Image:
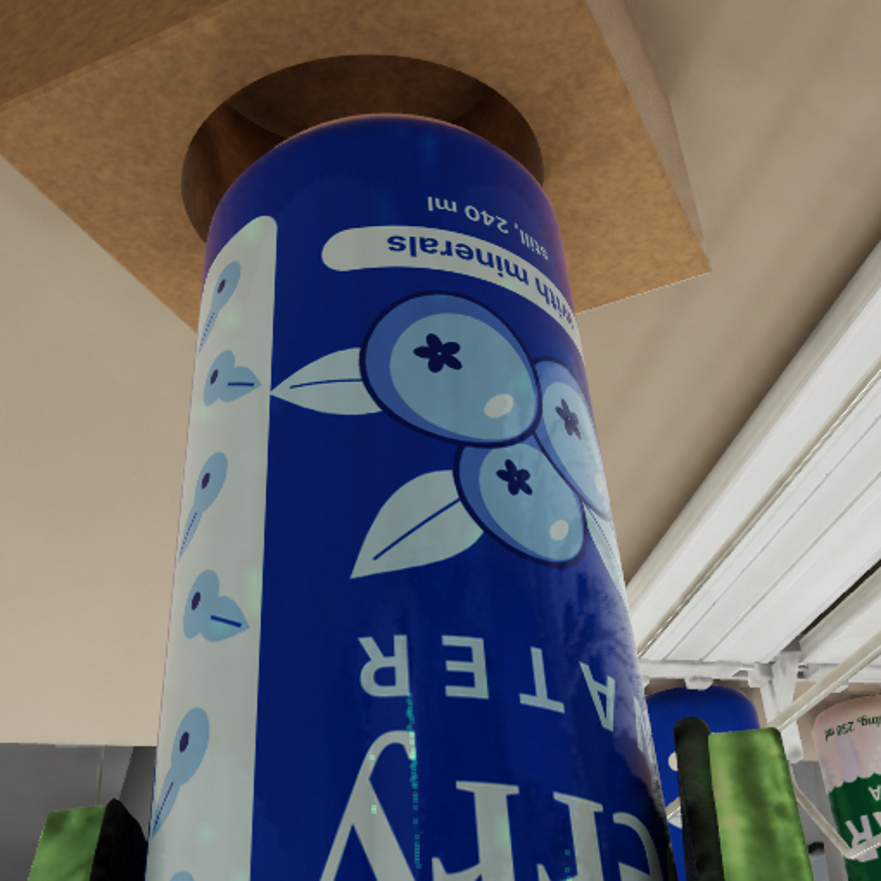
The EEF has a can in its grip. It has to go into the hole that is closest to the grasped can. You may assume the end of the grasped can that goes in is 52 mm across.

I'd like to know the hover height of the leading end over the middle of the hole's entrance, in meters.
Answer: 0.0084 m
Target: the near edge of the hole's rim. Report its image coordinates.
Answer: [354, 54]
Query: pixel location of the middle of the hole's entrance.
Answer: [362, 192]
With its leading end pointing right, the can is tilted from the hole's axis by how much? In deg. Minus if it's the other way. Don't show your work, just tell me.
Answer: 1
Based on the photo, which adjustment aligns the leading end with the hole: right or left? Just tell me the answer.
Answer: Left
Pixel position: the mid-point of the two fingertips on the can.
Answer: [410, 796]
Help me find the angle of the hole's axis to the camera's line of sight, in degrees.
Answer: 48°
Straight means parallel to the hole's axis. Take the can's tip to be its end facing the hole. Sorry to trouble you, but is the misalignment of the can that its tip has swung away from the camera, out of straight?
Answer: Yes
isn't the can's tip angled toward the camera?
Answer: no
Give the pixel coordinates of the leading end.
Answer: [382, 234]
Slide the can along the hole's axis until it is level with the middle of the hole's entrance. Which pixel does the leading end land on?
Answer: [379, 192]
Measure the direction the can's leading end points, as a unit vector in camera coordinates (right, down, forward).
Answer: [-0.01, -0.74, 0.67]
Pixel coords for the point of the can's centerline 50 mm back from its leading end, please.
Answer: [393, 514]
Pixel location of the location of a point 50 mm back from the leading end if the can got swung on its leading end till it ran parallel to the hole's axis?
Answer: [399, 537]
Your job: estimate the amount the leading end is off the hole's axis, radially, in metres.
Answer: 0.0027 m
